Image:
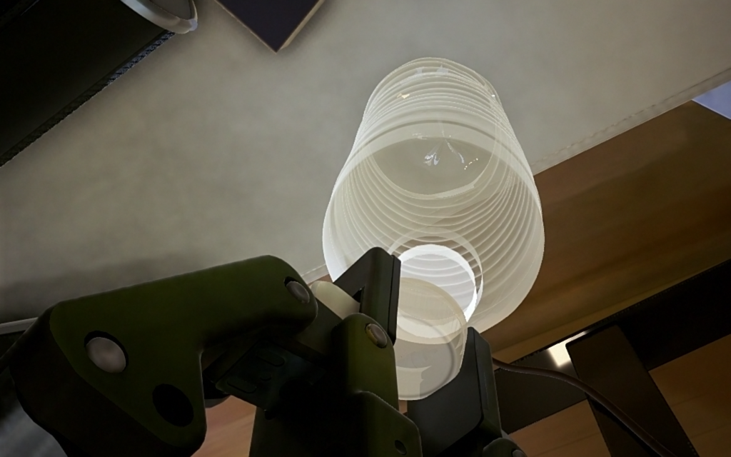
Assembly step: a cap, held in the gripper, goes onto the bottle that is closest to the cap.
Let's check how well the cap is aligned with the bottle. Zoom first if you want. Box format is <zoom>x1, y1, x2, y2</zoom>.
<zoom>310, 210, 540, 440</zoom>
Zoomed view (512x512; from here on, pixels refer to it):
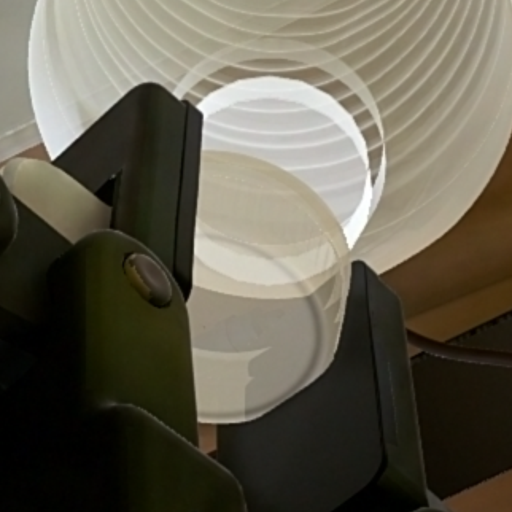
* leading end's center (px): (218, 258)
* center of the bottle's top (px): (268, 193)
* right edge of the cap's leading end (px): (350, 273)
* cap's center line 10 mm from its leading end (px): (205, 318)
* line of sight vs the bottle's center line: 23.4°
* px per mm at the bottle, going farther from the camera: 8.6
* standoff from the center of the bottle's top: 5 mm
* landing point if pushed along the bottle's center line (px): (220, 239)

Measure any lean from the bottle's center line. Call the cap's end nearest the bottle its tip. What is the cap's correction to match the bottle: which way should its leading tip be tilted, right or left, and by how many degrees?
Left, 4.7 degrees

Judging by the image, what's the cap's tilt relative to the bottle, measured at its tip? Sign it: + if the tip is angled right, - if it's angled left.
4.7°

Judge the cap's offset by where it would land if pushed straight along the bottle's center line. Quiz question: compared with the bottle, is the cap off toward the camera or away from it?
Away from it

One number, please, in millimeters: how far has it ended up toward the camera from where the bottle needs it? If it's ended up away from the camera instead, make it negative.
-6 mm

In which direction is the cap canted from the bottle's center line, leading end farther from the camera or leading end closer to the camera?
closer
